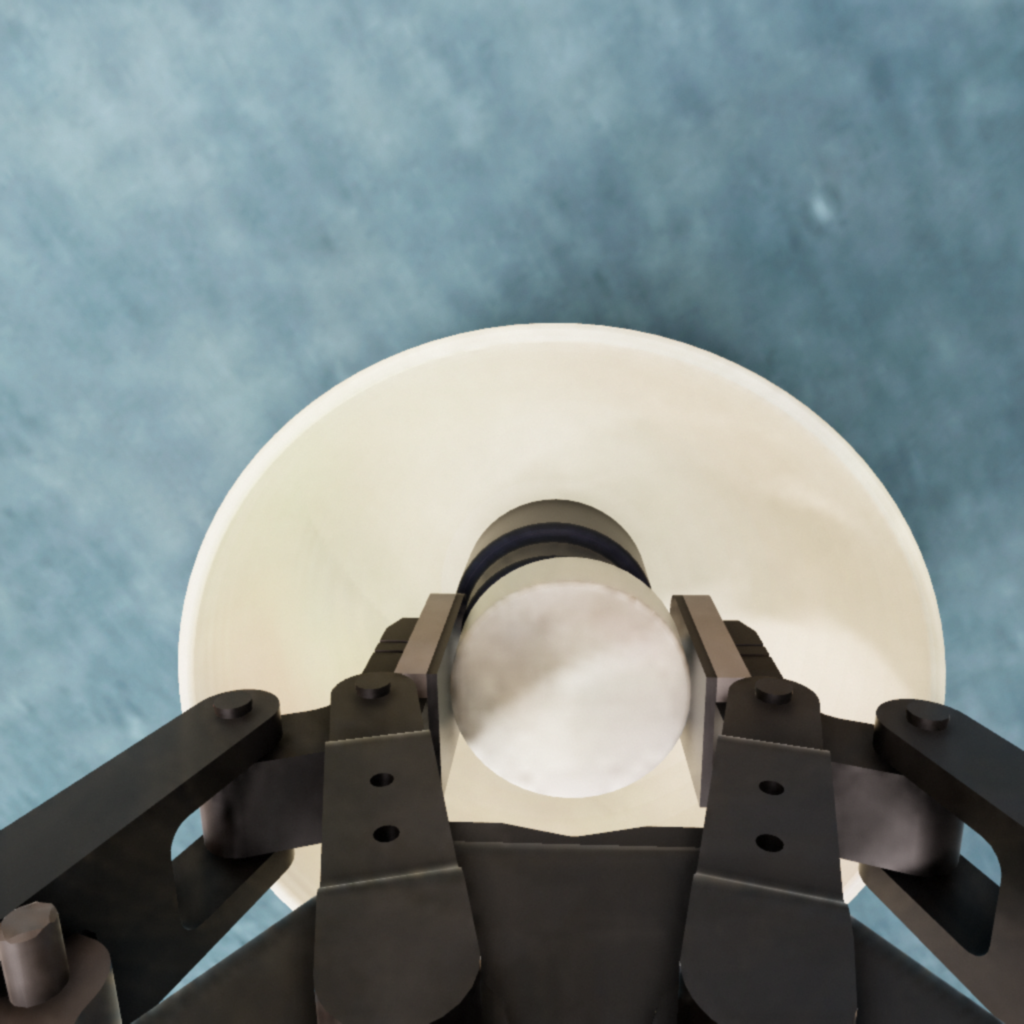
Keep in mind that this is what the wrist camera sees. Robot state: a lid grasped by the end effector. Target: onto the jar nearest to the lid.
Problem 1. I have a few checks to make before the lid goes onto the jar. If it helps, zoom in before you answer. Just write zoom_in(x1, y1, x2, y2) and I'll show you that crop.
zoom_in(390, 490, 840, 940)
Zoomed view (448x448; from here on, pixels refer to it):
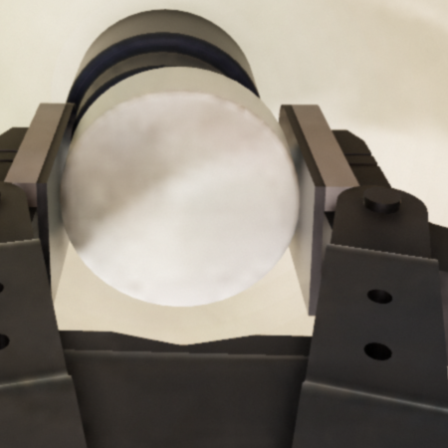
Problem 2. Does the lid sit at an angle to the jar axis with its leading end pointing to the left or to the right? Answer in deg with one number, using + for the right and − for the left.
0
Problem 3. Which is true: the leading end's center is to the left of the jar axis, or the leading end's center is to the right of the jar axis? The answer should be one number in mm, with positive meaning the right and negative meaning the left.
2.9
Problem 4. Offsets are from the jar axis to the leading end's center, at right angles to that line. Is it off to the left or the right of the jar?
right
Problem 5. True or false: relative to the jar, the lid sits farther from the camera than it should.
True
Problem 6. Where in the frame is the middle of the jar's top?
(162, 158)
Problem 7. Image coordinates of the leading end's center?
(178, 170)
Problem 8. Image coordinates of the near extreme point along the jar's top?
(162, 69)
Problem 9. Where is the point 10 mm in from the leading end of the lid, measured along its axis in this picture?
(178, 197)
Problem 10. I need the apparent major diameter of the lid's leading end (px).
223 px
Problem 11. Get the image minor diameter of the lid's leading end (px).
201 px
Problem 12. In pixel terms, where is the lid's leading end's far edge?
(177, 268)
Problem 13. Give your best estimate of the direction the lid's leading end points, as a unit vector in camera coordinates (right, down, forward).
[0.06, -0.27, 0.96]
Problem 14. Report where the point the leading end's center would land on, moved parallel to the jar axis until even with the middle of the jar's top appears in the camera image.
(178, 165)
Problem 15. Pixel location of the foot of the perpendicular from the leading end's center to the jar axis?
(162, 162)
